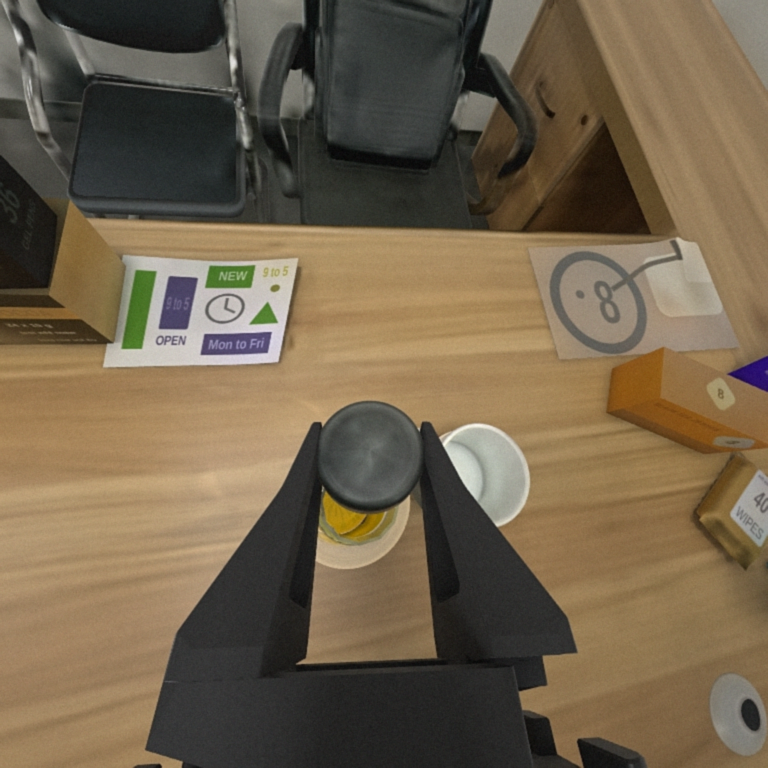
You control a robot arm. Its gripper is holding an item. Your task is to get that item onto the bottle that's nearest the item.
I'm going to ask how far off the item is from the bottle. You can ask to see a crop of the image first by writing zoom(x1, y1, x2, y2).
zoom(230, 320, 520, 610)
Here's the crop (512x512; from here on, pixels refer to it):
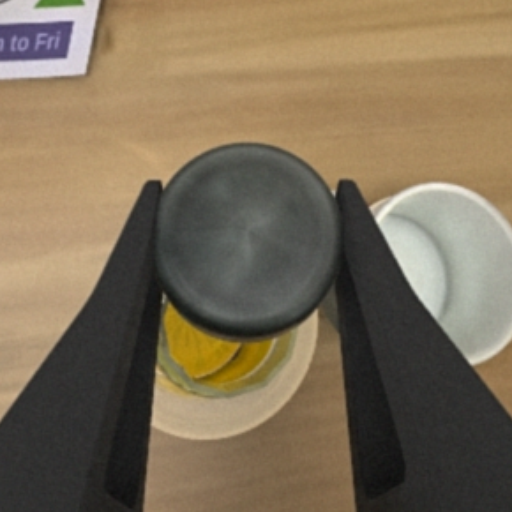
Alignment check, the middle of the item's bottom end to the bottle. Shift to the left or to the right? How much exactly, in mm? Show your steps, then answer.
Leading end at (246, 247), bottle at (230, 320)
Gap along the axis ≈ 17.6 mm
Pushed straight on, it lands at (237, 253)
Its miss has a component of 5.6 px to the right
Scale that way ≈ 3.89 px/mm
Offset = 5.6 / 3.89 = 1.4 mm
So: left, 1.4 mm
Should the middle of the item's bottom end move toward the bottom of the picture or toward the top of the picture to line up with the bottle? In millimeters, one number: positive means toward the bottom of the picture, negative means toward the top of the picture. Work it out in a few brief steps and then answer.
Leading end at (246, 247), bottle at (230, 320)
Gap along the axis ≈ 17.6 mm
Pushed straight on, it lands at (237, 253)
Its miss has a component of 66.4 px toward the top of the picture
Scale that way ≈ 4.06 px/mm
Offset = 66.4 / 4.06 = 16.4 mm
So: 16.4
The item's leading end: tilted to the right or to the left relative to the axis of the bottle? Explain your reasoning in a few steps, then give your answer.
Leading end at (246, 247)
10 mm back along its center line: (247, 238)
If it were straight, that would be at (253, 243)
The difference has a component of 6.1 px to the left
At about 4.55 px/mm, that's 6.1 / 4.55 = 1.3 mm
Its rear end leans asin(1.3 / 10) = 7° that way, so its leading end points to the right
So: right
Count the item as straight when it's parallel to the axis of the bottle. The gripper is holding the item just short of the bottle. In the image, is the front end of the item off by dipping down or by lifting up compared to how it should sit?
down
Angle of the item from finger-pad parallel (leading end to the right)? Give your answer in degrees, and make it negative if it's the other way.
1
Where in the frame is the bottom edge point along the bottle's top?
(228, 398)
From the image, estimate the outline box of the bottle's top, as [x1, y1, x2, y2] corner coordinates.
[159, 248, 299, 397]
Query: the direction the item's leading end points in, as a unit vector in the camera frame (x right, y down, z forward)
[-0.05, 0.41, 0.91]
